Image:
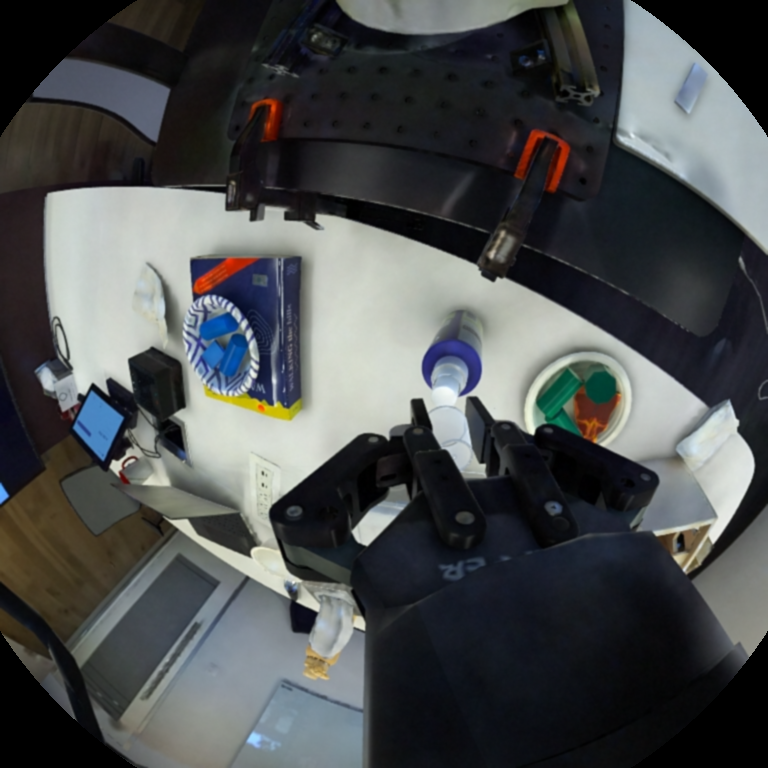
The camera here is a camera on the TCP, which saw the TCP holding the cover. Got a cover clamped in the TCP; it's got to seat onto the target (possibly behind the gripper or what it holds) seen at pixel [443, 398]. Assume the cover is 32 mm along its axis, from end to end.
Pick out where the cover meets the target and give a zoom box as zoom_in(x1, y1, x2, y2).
zoom_in(390, 340, 530, 480)
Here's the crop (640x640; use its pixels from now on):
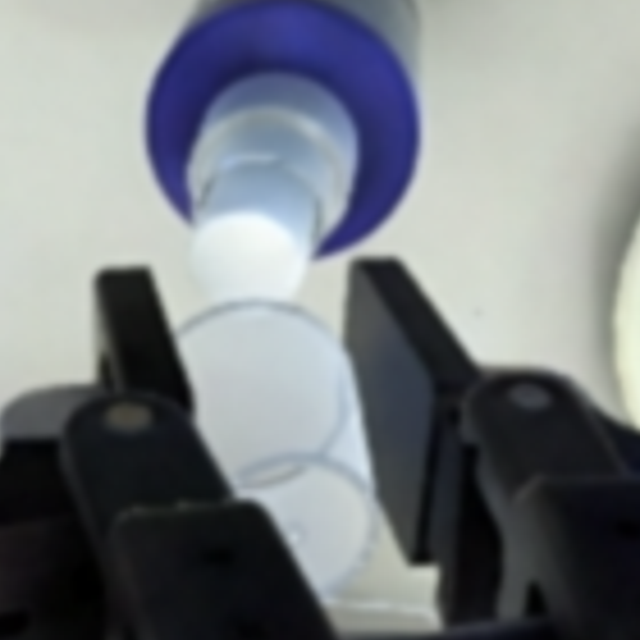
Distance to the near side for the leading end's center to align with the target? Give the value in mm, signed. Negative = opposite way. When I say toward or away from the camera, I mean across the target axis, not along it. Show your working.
Leading end at (248, 396), target at (244, 267)
Gap along the axis ≈ 39.8 mm
Pushed straight on, it lands at (283, 252)
Its miss has a component of 23.6 px to the near side
Scale that way ≈ 6.12 px/mm
Offset = 23.6 / 6.12 = 3.9 mm
Answer: -3.9
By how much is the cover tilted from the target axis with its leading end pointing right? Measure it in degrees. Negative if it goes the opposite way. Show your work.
Leading end at (248, 396)
30 mm back along its center line: (289, 528)
If it were straight, that would be at (209, 546)
The difference has a component of 71.0 px right
At about 9.63 px/mm, that's 71.0 / 9.63 = 7.4 mm
Its back end leans asin(7.4 / 30) = 14° that way, so its leading end points left
Answer: -14
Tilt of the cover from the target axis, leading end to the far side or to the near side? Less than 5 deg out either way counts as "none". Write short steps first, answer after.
Leading end at (248, 396)
30 mm back along its center line: (289, 528)
If it were straight, that would be at (209, 546)
The difference has a component of 31.5 px to the near side
At about 7.66 px/mm, that's 31.5 / 7.66 = 4.1 mm
Its back end leans asin(4.1 / 30) = 8° that way, so its leading end points to the far side
Answer: Far side
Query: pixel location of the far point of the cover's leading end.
(225, 487)
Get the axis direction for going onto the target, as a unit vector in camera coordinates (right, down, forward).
[0.29, -0.41, 0.87]
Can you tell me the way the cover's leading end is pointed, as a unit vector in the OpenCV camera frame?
[0.03, -0.33, 0.94]
